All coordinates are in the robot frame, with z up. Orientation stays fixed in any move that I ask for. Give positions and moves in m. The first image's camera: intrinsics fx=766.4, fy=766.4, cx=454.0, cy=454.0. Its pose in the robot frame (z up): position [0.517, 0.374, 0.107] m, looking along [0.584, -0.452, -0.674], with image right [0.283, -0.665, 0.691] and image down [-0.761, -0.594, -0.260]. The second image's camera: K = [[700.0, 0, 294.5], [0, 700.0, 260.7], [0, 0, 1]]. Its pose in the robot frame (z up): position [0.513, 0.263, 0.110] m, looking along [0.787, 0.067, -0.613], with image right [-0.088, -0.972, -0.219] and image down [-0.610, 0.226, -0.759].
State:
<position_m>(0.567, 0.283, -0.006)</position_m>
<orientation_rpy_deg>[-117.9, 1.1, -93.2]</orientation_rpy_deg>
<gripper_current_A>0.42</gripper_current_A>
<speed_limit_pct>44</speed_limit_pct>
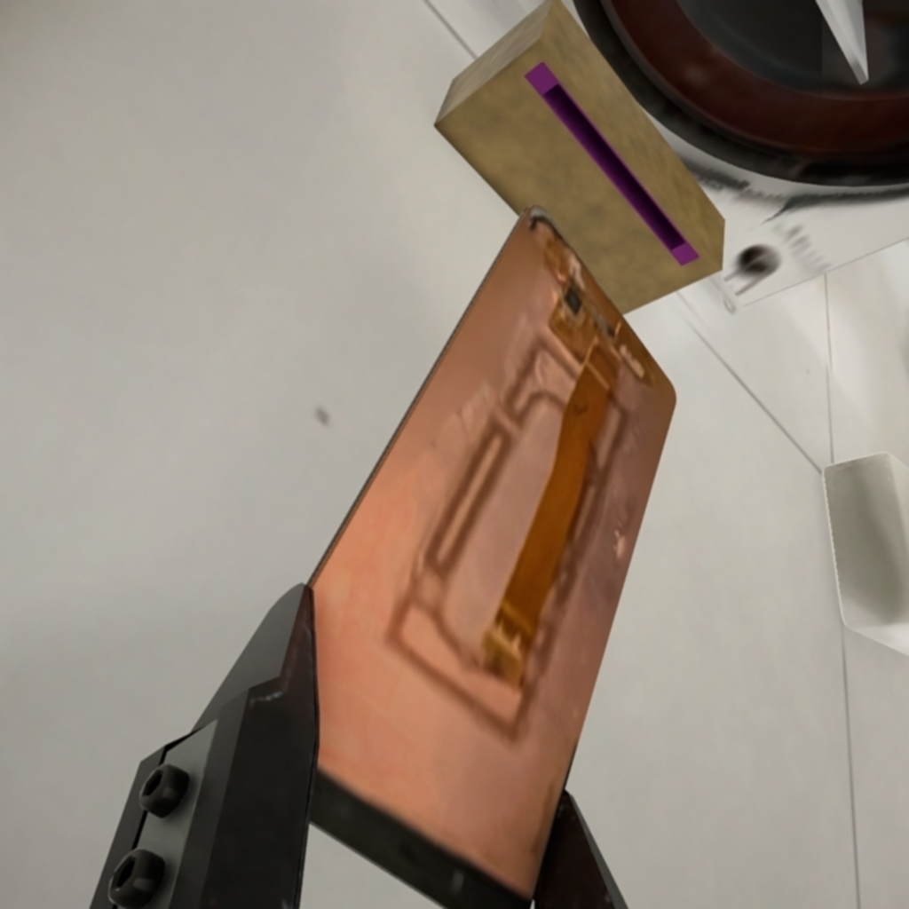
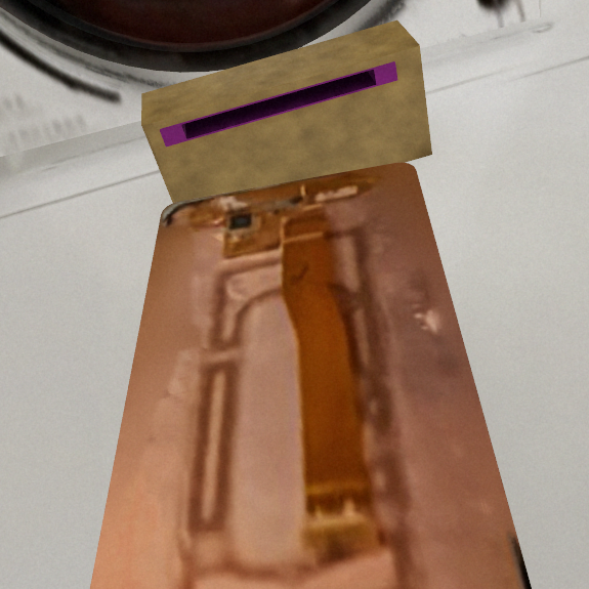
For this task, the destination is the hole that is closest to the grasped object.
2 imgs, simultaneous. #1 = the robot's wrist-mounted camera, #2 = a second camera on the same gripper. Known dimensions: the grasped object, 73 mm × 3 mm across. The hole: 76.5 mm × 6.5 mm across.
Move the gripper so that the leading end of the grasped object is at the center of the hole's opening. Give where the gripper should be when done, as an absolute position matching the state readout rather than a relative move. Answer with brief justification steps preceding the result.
Now at (0.567, 0.283, -0.006)
Move by (0.078, -0.001, -0.012)
x: 0.567 + 0.078 = 0.645
y: 0.283 - 0.001 = 0.282
z: -0.006 - 0.012 = -0.018
Answer: (0.645, 0.282, -0.018)
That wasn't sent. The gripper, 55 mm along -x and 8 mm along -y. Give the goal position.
(0.512, 0.275, -0.006)
